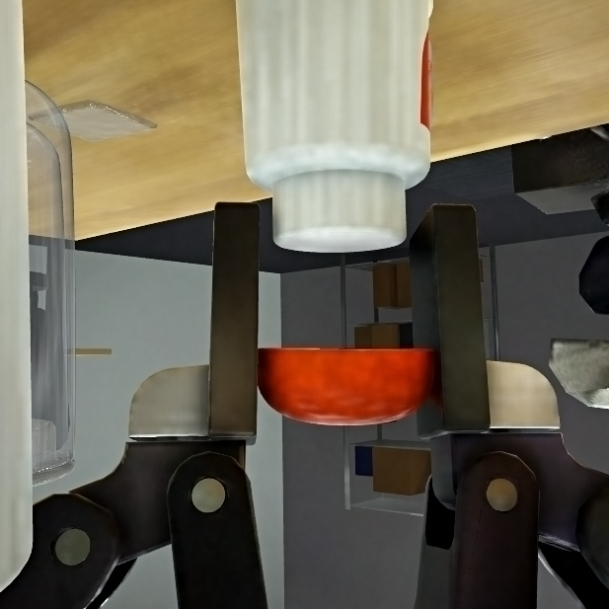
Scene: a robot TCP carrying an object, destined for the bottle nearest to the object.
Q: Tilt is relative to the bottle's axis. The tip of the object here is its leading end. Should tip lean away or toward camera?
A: away
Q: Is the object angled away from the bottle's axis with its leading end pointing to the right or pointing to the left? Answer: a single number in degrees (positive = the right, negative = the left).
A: +2
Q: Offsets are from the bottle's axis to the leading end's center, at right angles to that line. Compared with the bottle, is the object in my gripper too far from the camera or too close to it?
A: It's too far from the camera.
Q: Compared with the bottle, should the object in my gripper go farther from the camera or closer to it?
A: It should go closer to the camera.
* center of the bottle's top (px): (340, 243)
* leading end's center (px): (345, 348)
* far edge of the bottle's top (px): (340, 253)
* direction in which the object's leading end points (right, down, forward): [0.00, -0.99, 0.10]
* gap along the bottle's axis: 17 mm
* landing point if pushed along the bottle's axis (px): (342, 246)
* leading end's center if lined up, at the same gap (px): (342, 348)
